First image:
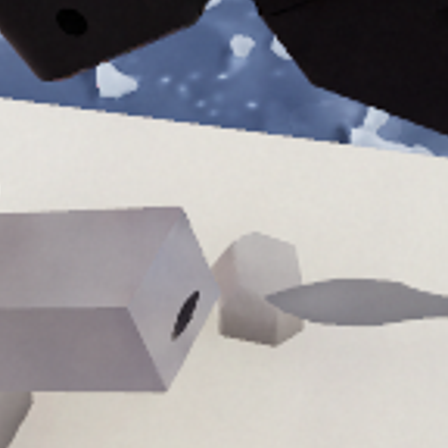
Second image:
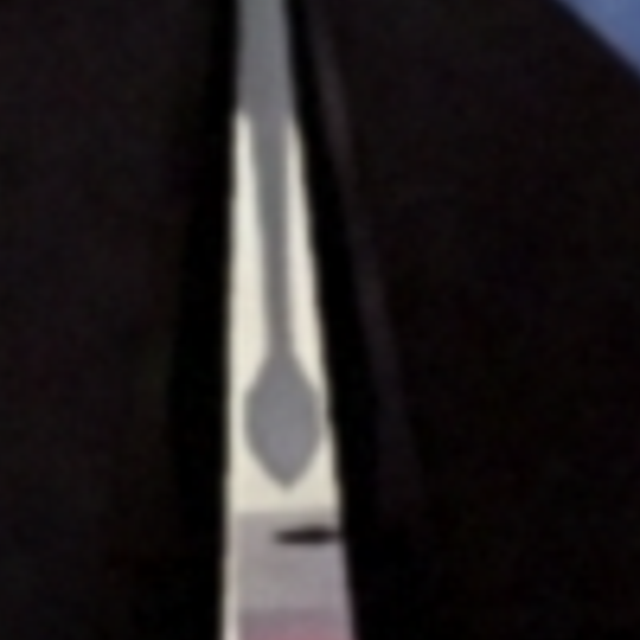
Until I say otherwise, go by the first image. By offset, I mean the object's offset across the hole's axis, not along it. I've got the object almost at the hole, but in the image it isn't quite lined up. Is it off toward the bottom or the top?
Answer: top

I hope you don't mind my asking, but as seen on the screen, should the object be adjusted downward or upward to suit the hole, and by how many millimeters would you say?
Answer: Downward, 1.9 mm

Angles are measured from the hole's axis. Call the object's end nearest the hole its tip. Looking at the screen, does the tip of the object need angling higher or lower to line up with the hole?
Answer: Lower

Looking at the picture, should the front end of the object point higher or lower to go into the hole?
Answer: lower
